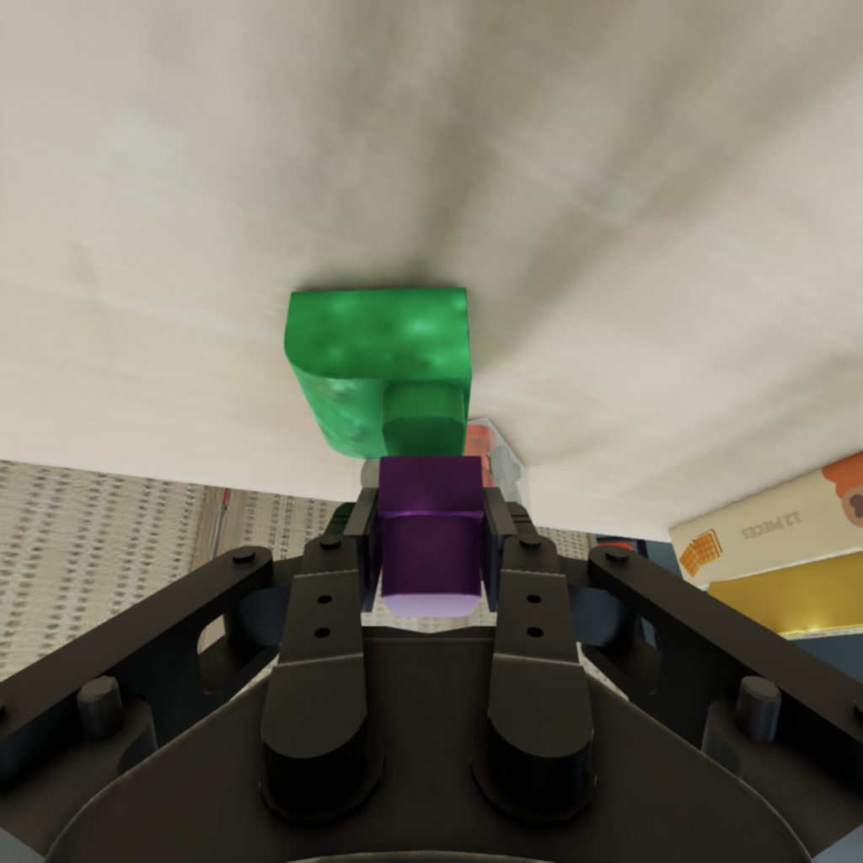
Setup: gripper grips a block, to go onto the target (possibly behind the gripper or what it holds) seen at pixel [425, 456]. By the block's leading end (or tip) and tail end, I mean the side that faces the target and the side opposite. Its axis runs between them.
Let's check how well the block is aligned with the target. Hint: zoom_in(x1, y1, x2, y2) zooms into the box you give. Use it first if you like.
zoom_in(270, 330, 610, 670)
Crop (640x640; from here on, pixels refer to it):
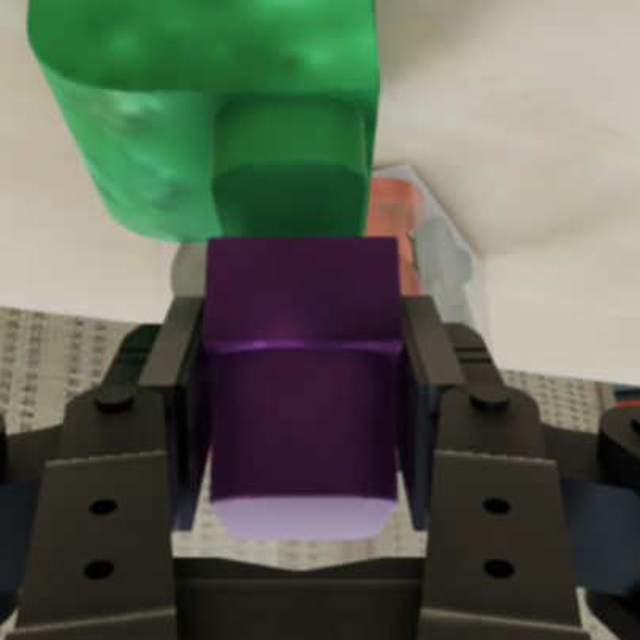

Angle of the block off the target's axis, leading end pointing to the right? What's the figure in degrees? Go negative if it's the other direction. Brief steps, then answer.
Leading end at (302, 303)
30 mm back along its center line: (303, 466)
If it were straight, that would be at (306, 465)
The difference has a component of 2.4 px to the left
At about 5.74 px/mm, that's 2.4 / 5.74 = 0.4 mm
Its tail end leans asin(0.4 / 30) = 1° that way, so its leading end points to the right
So: 1

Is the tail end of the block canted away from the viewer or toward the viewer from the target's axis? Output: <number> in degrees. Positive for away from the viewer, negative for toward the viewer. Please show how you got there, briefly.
If it were straight, the block would be seen about 69° from end-on
It's seen about 71° from end-on
Its tail end leans 71 - 69 = 2° away from the viewer, so its leading end points toward the viewer
So: 2

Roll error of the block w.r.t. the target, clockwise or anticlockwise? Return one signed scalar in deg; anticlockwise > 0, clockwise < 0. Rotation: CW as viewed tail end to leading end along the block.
-1

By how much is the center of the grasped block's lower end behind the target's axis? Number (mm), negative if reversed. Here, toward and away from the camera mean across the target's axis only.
3.0

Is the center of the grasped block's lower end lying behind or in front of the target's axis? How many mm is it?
3.0 mm behind

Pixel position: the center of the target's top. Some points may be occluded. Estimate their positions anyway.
(292, 238)

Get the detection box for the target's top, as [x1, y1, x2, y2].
[209, 163, 367, 294]

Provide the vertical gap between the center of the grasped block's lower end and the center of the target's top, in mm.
12.1

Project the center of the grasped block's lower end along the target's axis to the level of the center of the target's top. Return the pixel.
(301, 244)
